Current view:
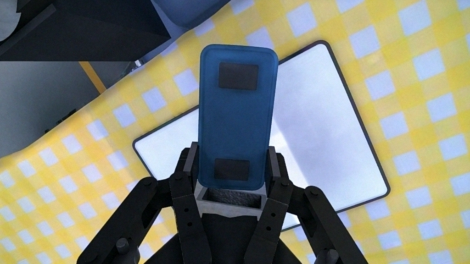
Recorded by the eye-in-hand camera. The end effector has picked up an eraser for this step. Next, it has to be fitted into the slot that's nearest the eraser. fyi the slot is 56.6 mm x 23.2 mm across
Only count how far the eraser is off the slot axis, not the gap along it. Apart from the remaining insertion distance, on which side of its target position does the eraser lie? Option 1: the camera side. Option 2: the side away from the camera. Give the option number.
1
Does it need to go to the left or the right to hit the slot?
right
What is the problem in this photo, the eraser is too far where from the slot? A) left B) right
A
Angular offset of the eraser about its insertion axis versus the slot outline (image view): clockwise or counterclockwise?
counterclockwise
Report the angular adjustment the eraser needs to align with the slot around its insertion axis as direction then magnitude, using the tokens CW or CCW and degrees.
CW 8
